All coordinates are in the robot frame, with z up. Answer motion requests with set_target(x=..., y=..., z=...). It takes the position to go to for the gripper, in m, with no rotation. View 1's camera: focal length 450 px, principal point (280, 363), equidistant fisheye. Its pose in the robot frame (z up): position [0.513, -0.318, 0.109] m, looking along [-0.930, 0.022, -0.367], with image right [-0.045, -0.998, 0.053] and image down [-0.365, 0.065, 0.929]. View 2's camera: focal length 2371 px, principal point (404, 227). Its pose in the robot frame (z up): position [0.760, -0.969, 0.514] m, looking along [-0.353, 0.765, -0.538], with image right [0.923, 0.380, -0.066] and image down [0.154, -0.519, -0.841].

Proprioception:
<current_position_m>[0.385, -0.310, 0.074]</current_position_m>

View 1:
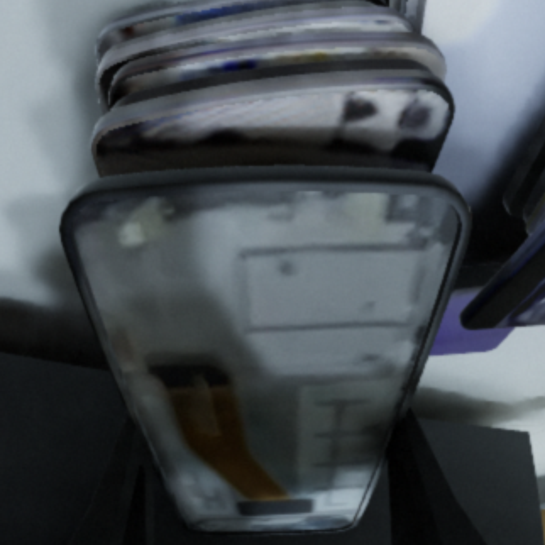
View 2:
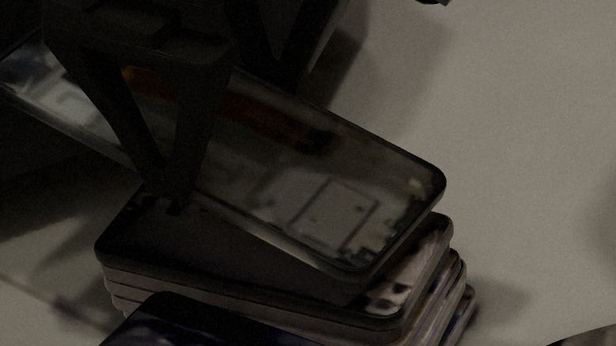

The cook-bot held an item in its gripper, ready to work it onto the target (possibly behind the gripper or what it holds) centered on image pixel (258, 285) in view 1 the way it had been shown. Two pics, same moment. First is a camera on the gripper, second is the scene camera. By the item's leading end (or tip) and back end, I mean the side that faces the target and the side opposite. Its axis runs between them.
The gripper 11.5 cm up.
set_target(x=0.385, y=-0.310, z=0.189)

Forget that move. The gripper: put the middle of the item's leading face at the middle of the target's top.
set_target(x=0.406, y=-0.310, z=0.038)
